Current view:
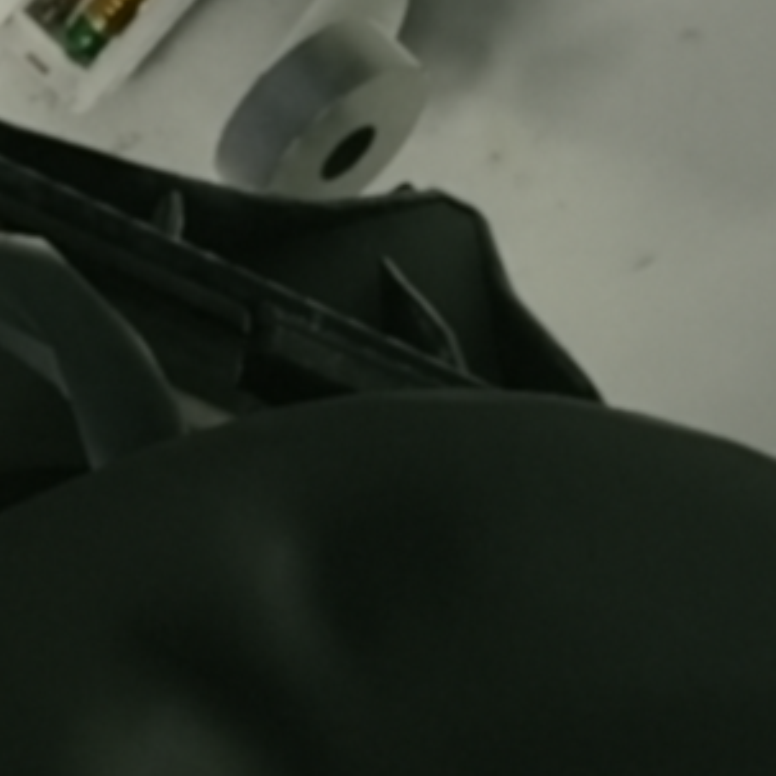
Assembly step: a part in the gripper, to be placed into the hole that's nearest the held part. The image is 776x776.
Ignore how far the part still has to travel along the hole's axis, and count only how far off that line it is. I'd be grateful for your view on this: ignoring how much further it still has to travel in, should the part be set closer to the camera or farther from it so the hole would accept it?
closer

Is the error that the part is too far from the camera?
Yes

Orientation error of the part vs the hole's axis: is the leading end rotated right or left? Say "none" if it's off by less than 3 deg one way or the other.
none

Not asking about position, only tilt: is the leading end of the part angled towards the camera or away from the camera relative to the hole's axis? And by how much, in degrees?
towards, 1 deg
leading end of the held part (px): (387, 194)
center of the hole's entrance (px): (348, 153)
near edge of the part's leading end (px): (382, 188)
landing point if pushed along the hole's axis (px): (360, 164)
